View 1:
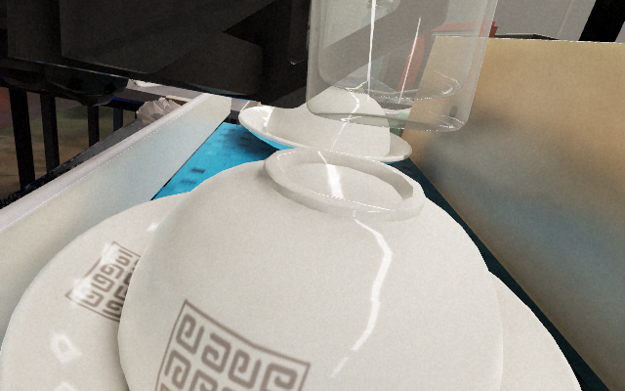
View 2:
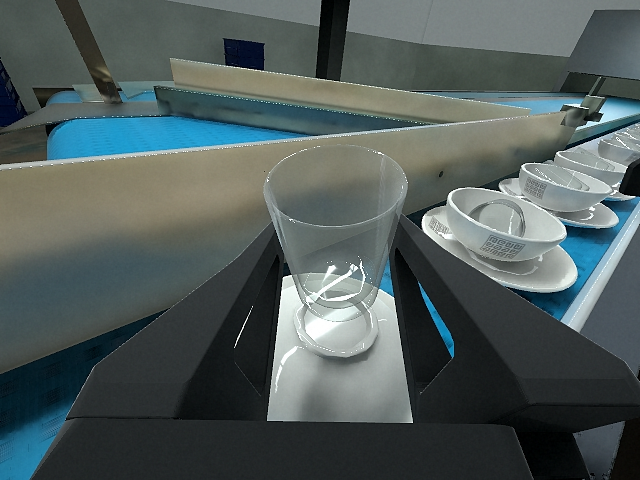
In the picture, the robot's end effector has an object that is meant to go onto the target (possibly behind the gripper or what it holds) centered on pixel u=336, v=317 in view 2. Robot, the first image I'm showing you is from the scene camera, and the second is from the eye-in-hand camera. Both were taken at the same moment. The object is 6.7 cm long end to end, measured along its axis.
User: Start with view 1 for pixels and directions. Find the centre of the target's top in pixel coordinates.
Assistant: [345, 172]
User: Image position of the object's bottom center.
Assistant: [382, 123]
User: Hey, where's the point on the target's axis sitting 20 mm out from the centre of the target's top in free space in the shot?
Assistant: [362, 101]
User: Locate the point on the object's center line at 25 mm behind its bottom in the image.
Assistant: [397, 22]
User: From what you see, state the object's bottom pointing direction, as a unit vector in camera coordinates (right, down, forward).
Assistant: [-0.12, 0.98, 0.15]
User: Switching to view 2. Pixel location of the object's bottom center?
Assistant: [337, 287]
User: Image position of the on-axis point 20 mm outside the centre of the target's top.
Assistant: [341, 291]
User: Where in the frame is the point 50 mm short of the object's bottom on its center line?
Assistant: [335, 215]
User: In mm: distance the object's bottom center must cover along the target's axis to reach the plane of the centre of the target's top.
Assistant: 15.9 mm
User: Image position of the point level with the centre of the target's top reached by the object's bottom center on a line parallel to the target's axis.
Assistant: [333, 307]
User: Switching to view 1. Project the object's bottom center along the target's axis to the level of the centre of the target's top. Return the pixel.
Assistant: [366, 179]
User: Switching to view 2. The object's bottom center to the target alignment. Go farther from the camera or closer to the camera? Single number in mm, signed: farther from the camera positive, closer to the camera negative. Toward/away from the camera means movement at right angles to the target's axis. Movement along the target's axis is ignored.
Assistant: -6.0
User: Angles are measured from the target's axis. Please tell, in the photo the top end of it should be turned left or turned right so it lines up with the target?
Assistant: right
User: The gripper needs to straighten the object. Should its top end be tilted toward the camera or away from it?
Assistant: away
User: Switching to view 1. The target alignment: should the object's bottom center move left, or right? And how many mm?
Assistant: left, 6.3 mm
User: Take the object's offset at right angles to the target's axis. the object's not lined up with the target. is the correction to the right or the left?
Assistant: to the left
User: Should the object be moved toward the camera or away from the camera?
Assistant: away from the camera
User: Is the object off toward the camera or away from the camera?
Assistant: toward the camera
